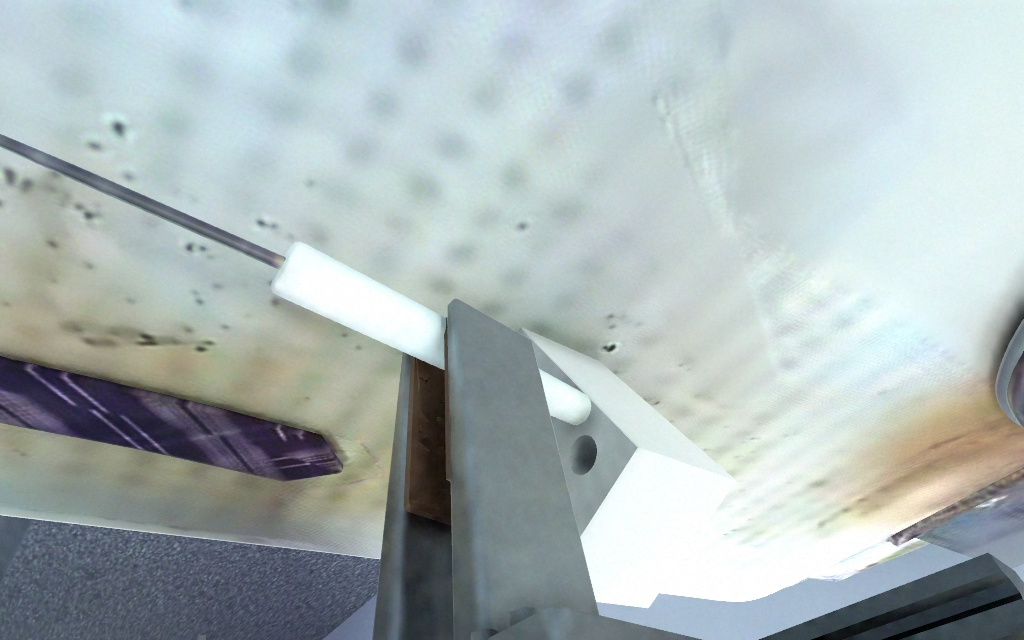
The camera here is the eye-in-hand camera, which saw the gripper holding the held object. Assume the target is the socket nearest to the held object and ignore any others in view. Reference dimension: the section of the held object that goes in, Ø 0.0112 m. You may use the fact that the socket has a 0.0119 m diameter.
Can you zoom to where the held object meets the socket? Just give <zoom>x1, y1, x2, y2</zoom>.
<zoom>480, 290, 680, 490</zoom>
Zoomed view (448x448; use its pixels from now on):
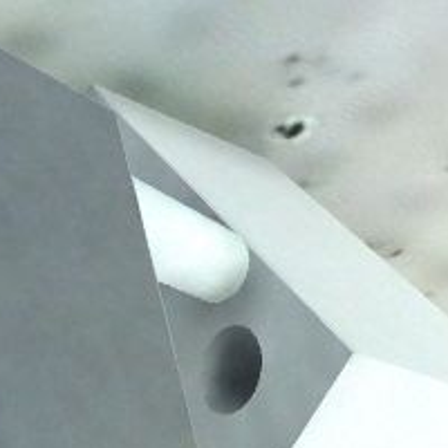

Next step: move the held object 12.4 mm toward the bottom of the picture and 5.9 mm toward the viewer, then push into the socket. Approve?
Not yet. Tilt the held object's rear end 4° toward the bottom of the picture, pivoting on its leading end. Then make that move, and slide it straight in.

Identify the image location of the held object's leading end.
[227, 270]

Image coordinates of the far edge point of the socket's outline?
[202, 358]

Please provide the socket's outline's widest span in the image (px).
92

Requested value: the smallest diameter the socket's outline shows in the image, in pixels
60

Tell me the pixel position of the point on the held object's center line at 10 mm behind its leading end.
[175, 245]

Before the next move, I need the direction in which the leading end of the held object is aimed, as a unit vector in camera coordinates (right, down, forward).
[0.76, 0.42, 0.50]

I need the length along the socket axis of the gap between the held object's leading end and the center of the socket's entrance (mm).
0.3

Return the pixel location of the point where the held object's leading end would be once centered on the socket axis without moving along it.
[228, 368]

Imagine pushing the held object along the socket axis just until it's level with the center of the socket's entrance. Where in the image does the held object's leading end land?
[229, 271]
